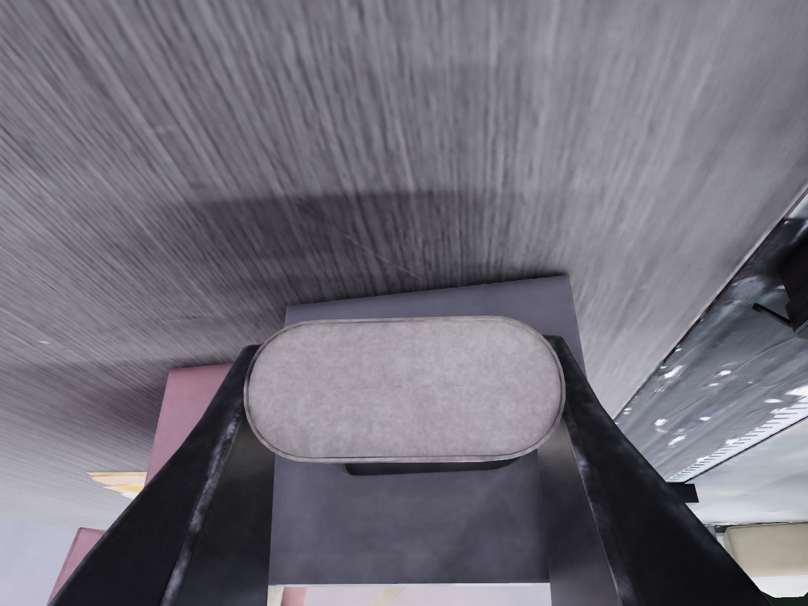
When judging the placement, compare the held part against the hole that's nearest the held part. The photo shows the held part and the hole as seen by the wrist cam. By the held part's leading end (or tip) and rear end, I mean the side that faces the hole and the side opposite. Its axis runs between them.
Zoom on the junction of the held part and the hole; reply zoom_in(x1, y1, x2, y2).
zoom_in(250, 216, 640, 606)
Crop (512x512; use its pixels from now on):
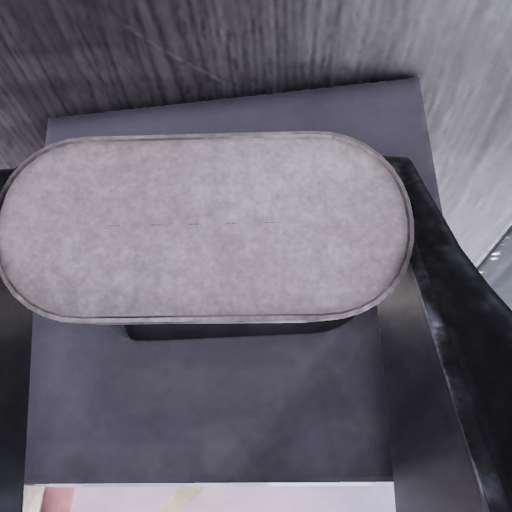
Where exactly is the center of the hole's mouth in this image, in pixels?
(227, 269)
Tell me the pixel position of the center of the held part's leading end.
(210, 250)
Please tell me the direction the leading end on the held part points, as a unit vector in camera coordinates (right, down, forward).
[0.05, 0.29, 0.96]
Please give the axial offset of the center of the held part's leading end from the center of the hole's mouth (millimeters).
24.1
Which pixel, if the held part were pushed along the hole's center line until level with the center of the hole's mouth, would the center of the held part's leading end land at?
(229, 279)
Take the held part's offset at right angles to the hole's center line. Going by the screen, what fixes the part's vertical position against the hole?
Bring it higher
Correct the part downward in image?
No
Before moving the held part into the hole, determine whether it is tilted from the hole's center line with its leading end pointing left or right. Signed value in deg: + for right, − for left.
-9
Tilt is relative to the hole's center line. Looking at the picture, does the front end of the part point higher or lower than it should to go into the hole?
higher
